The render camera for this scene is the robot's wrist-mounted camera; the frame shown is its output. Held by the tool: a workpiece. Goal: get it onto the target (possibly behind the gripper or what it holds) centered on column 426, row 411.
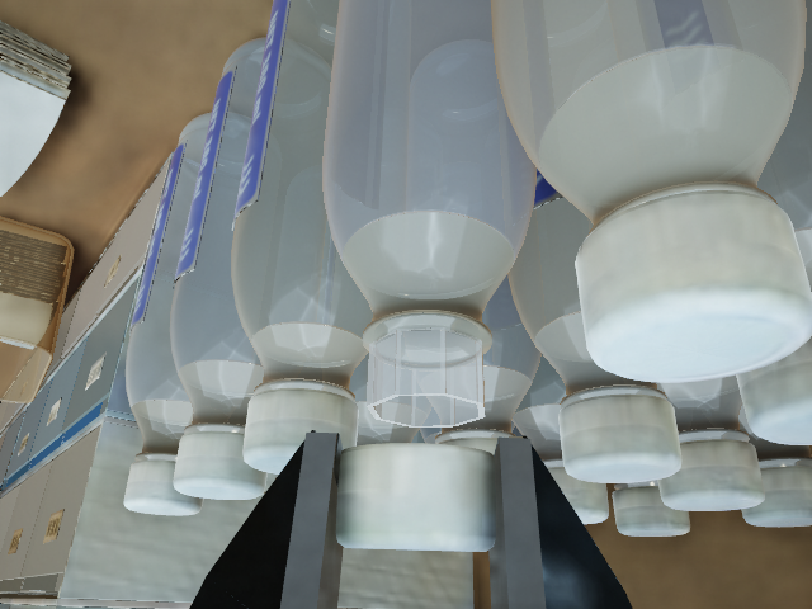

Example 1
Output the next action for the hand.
Swing the workpiece's rear end 5° toward the viewer, pivoting on its leading end. Shift the workpiece 2.0 mm to the right and 2.7 mm away from the viewer. Then push it straight on.
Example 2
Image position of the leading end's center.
(417, 455)
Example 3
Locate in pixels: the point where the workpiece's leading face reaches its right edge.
(495, 457)
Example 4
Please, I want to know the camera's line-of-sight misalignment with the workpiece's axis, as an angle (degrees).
82°
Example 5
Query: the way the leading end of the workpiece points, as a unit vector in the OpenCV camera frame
[0.03, -0.93, 0.37]
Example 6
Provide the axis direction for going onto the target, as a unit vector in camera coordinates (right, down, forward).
[0.02, -0.89, 0.45]
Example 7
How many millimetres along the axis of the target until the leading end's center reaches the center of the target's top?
10.2 mm
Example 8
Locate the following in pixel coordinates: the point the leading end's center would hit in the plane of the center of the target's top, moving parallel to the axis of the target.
(417, 408)
